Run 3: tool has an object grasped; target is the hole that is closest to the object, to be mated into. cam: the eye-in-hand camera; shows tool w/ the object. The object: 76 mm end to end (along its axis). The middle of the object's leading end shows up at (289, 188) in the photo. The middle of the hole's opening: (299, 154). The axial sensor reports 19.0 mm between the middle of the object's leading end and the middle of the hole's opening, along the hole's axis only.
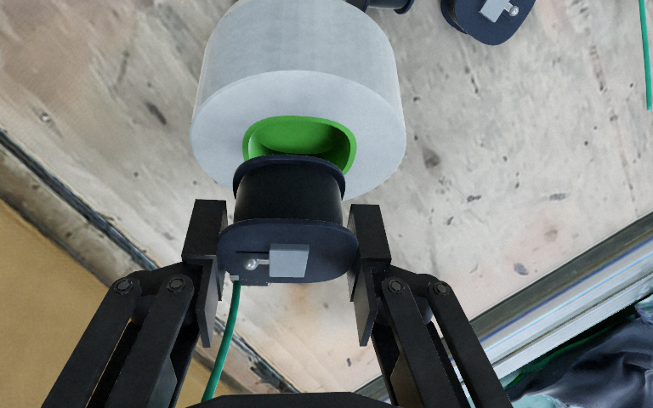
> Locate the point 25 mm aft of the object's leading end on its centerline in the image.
(287, 270)
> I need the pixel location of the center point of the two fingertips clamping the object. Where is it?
(287, 228)
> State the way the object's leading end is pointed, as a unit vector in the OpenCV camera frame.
[-0.03, -0.85, 0.53]
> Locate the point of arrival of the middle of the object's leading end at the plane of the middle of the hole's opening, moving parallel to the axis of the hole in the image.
(291, 136)
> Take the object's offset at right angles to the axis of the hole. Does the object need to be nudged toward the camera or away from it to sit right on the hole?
Away from it
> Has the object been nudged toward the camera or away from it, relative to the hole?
Toward it
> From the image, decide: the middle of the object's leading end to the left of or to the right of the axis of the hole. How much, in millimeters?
2.8 mm left
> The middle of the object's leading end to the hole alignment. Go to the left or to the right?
Right
